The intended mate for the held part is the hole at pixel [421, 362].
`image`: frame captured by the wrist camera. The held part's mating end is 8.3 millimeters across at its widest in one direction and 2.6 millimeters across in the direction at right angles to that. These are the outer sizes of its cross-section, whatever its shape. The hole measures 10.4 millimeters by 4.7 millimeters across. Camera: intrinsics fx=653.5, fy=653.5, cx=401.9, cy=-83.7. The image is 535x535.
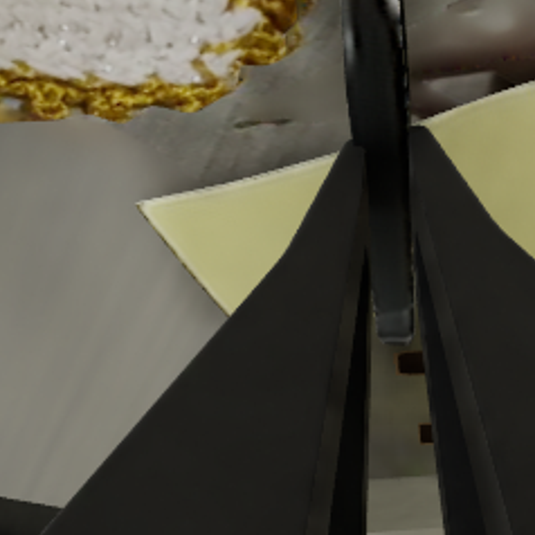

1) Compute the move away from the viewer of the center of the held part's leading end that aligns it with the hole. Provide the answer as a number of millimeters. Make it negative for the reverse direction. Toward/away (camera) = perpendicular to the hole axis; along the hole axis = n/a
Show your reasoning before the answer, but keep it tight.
Leading end at (396, 340), hole at (421, 362)
Gap along the axis ≈ 10.5 mm
Pushed straight in, it lands at (394, 369)
Its miss has a component of 10.2 px toward the viewer
Scale that way ≈ 4.74 px/mm
Offset = 10.2 / 4.74 = 2.2 mm
Final answer: 2.2
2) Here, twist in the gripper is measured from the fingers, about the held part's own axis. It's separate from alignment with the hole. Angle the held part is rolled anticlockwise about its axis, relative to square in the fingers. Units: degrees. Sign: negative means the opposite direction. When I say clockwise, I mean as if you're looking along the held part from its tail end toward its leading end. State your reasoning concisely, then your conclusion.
Across its leading end, its midline runs from (380, 339) to (412, 341)
Square in the fingers, that would run from (380, 341) to (412, 339)
So it's rolled about 8° clockwise
Final answer: -8
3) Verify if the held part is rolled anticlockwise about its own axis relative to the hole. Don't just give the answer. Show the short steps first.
Across its leading end, its midline runs from (380, 339) to (412, 341)
Matched to the hole, that would run from (380, 342) to (412, 339)
So it's rolled about 8° clockwise
Final answer: No
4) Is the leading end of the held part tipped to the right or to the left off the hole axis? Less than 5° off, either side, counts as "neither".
neither
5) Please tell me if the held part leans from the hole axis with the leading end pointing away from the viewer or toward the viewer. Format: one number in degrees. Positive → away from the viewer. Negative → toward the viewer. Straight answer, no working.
7
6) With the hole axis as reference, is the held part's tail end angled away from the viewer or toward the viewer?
Toward
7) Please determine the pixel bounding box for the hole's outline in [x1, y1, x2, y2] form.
[398, 351, 445, 374]
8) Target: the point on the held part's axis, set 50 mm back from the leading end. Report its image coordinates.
(388, 202)
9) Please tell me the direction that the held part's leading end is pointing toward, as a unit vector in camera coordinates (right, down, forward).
[0.02, 0.83, 0.55]
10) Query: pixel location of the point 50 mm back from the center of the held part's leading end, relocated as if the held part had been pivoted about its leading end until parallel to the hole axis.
(407, 172)
